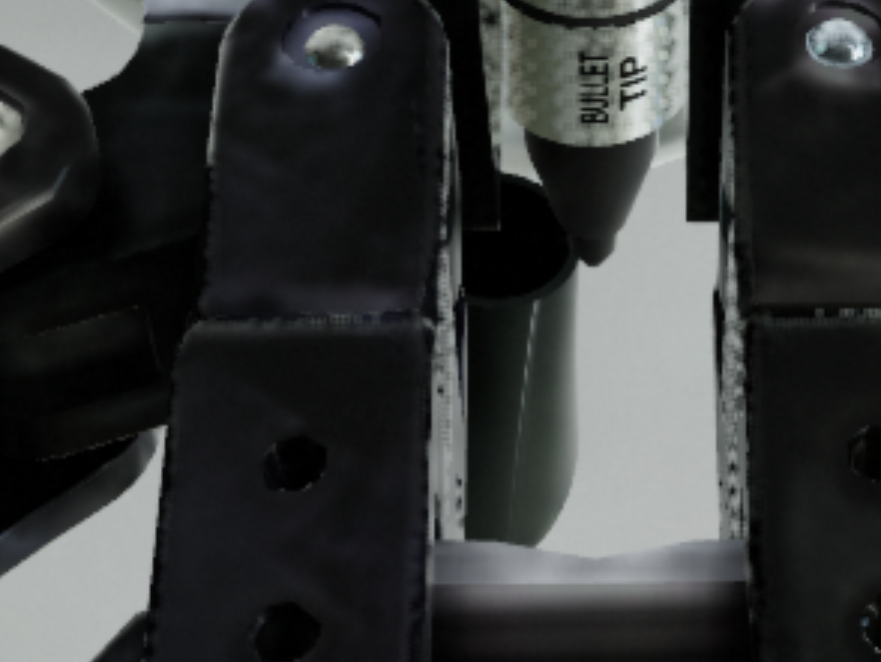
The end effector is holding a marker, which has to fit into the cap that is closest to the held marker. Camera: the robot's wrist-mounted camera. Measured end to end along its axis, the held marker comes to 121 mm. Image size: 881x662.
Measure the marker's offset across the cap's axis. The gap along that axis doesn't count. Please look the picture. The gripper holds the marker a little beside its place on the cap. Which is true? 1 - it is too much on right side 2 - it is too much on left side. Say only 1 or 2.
1
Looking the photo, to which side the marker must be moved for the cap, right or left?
Left
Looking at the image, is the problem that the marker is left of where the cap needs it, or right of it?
It's right of it.
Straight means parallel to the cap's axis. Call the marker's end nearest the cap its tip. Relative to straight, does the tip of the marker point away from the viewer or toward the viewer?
away
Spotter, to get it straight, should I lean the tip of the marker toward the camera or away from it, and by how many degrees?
Toward the camera, 2°
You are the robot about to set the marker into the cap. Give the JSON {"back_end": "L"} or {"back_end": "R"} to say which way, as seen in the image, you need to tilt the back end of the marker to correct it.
{"back_end": "R"}
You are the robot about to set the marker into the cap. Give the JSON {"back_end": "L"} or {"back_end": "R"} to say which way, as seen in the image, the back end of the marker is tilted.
{"back_end": "L"}
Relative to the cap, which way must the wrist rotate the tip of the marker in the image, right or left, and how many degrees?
Left, 6 degrees
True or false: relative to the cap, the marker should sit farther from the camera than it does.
True
